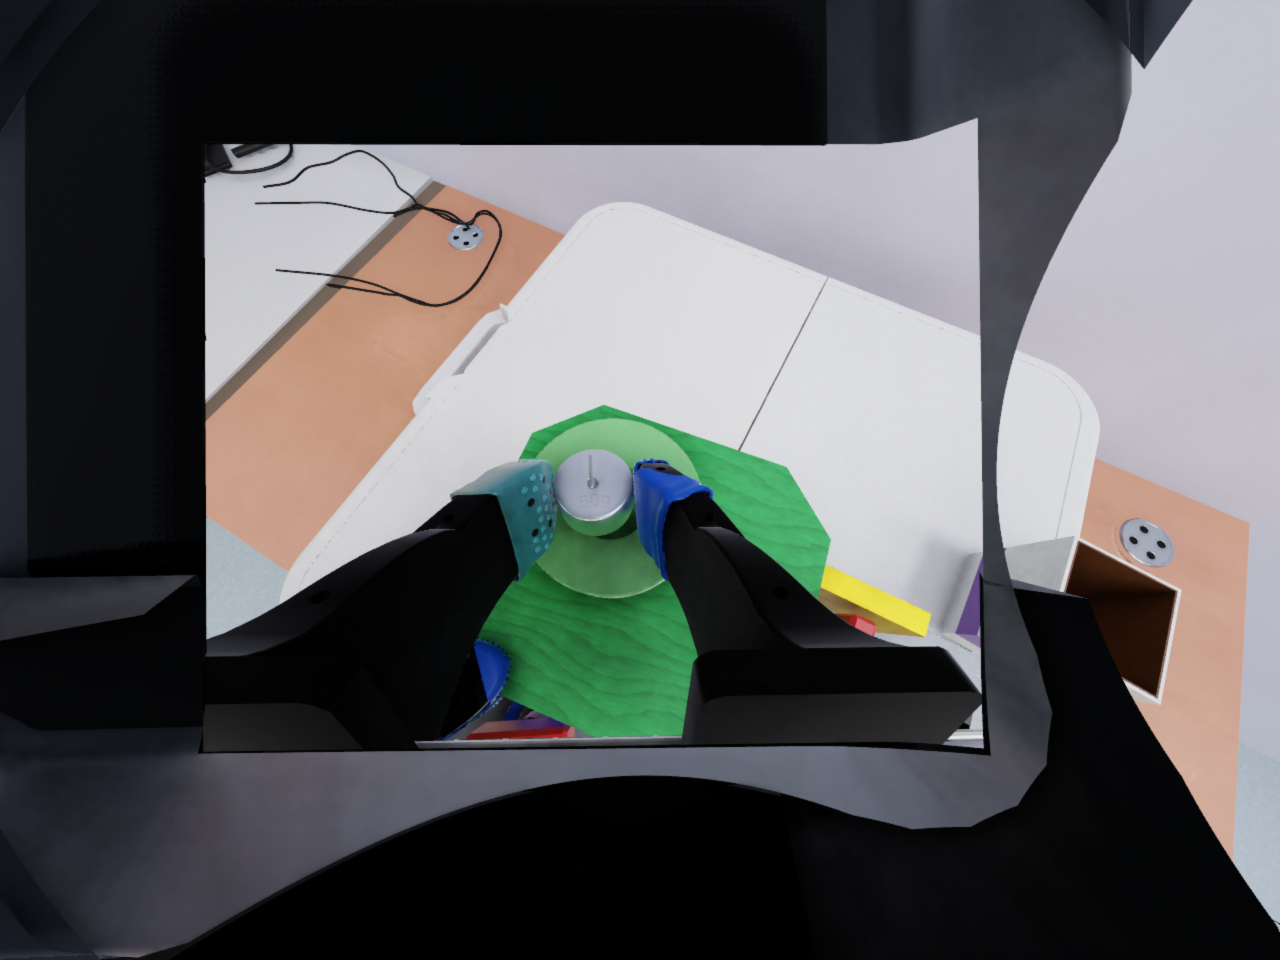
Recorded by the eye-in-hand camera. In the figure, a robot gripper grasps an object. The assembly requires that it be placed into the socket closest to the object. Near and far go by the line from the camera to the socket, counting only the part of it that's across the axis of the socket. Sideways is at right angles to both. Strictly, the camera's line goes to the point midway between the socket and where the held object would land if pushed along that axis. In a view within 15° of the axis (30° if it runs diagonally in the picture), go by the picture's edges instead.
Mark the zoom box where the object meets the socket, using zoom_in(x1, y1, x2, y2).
zoom_in(470, 440, 650, 620)
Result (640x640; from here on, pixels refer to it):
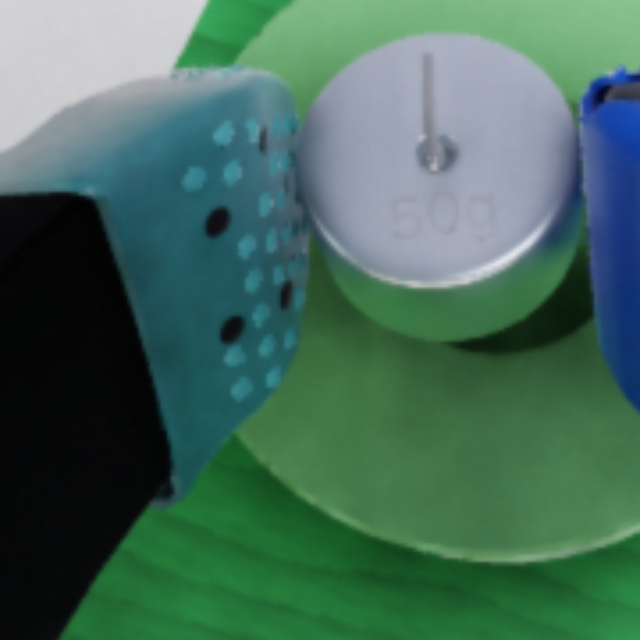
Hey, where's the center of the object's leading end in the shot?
(452, 220)
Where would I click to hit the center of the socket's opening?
(500, 214)
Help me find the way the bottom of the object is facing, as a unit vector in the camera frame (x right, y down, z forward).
[-0.01, 0.45, 0.89]
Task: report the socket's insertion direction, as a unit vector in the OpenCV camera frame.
[0.01, 0.32, 0.95]
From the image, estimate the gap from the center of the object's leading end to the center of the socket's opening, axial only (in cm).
1.03 cm
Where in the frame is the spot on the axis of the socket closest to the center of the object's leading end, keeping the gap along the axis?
(491, 185)
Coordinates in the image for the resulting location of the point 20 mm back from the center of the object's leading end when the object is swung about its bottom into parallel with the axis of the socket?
(425, 154)
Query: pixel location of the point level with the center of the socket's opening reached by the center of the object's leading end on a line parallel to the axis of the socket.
(464, 247)
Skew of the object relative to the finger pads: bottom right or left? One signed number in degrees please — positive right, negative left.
1
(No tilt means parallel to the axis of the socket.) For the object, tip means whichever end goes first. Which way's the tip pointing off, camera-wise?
Toward the camera.
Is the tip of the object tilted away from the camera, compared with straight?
No
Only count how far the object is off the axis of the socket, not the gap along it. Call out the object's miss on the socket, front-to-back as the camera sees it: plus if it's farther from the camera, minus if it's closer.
-2.0 mm
